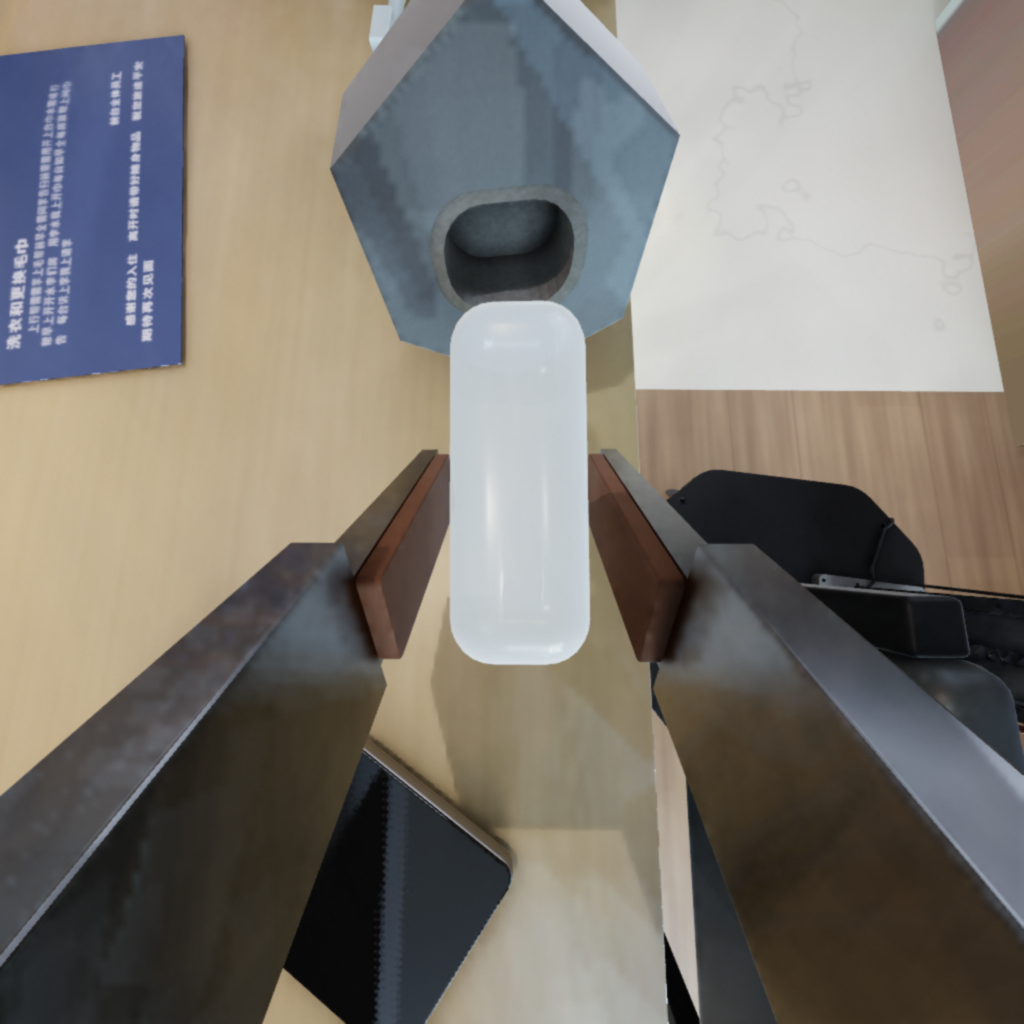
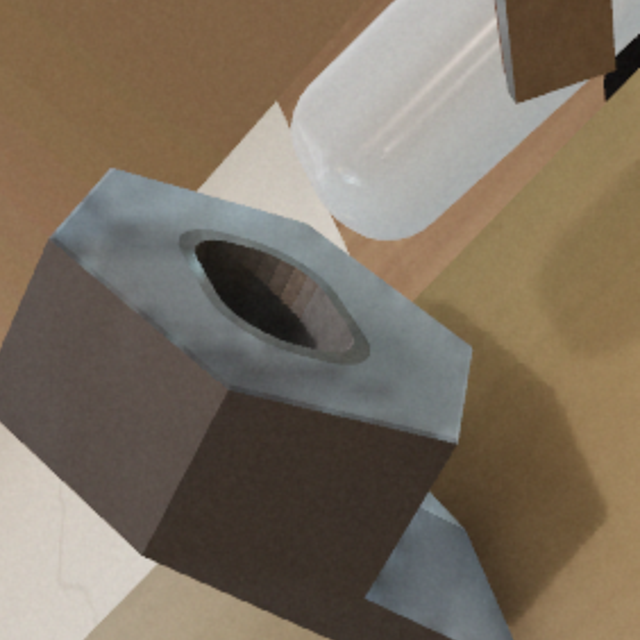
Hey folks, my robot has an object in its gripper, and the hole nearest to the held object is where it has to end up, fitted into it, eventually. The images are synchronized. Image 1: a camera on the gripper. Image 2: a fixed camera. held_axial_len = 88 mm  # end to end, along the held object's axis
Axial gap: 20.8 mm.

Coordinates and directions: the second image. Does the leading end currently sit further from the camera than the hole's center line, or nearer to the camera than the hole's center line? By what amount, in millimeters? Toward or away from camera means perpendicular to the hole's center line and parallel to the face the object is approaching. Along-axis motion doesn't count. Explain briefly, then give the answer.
The second image: leading end at (325, 195), hole at (273, 294)
The first image: leading end at (517, 314), hole at (509, 261)
Let g be the gap along the axis, d the offset away from the second image's camera, and s the offset to the right in the second image
s ≈ 0.1 mm
In the second image it looks 19.3 mm out along the axis: 0.93 g + 0.36 d = 19.3
In the first image it looks -0.2 mm across the axis (right is positive): 0.79 d - 0.61 s = -0.2
Solving: g = 20.8 mm, d = -0.2 mm
So: nearer, 0.2 mm
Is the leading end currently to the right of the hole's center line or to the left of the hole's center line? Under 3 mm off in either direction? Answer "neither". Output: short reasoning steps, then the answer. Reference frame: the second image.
Leading end at (325, 195), hole at (273, 294)
Gap along the axis ≈ 20.8 mm
Pushed straight in, it lands at (273, 294)
Its miss has a component of 0.8 px to the right
Scale that way ≈ 5.54 px/mm
Offset = 0.8 / 5.54 = 0.1 mm
So: neither
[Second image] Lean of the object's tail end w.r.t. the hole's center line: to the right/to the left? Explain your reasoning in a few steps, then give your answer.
Leading end at (325, 195)
30 mm back along its center line: (453, 74)
If it were straight, that would be at (404, 42)
The difference has a component of 58.5 px to the right
At about 5.97 px/mm, that's 58.5 / 5.97 = 9.8 mm
Its tail end leans asin(9.8 / 30) = 19° that way, so its leading end points to the left
So: right
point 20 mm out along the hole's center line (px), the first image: (517, 311)
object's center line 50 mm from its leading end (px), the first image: (518, 506)
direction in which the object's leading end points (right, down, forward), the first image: [-0.01, -1.00, 0.04]
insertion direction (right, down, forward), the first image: [-0.10, -0.93, 0.36]
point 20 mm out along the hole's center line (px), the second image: (322, 199)
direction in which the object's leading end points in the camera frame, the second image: [-0.66, 0.64, 0.39]
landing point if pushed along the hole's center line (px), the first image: (509, 261)
